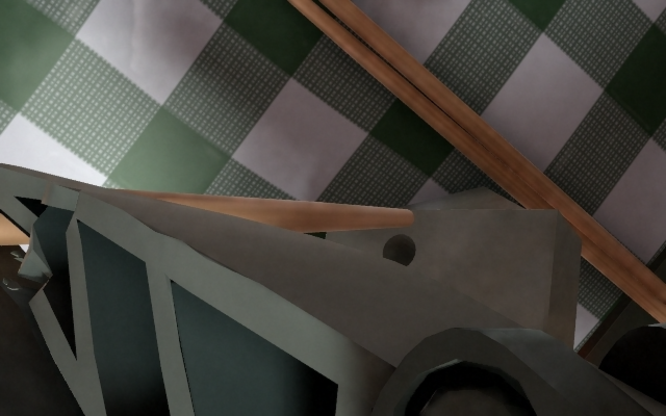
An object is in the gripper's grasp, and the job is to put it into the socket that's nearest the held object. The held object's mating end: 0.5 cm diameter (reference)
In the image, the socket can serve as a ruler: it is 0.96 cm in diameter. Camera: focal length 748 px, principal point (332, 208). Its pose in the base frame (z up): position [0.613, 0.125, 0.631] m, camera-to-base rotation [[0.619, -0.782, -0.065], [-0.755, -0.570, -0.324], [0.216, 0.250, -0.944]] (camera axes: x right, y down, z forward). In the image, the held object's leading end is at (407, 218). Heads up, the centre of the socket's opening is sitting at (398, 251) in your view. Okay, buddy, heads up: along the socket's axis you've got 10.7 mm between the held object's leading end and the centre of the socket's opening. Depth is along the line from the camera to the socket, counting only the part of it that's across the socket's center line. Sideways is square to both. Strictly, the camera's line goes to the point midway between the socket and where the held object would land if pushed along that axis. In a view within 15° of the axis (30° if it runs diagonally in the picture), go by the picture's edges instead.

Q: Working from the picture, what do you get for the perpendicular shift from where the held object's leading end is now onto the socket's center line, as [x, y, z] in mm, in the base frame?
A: [-8.4, 1.2, -1.7]

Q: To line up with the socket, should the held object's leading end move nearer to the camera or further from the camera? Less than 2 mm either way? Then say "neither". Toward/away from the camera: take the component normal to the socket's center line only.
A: Further

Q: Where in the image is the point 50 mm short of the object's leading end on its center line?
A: (314, 217)

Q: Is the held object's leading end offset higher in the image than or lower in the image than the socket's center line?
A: Higher

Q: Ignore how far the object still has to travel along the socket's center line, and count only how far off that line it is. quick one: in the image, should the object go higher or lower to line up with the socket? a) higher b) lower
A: b

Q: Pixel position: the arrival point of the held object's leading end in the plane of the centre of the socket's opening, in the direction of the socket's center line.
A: (424, 231)

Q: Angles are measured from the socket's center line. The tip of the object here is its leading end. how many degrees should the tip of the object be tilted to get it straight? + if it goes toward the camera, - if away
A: +14°

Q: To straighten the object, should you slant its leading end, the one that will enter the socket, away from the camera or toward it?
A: toward

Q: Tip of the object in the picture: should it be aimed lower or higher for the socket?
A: lower

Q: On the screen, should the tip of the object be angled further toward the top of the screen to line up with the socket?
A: No

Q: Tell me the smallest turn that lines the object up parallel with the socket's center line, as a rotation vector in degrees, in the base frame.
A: [-15, 7, -10]

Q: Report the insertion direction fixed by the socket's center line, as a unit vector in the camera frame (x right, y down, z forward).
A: [0.50, 0.33, 0.80]
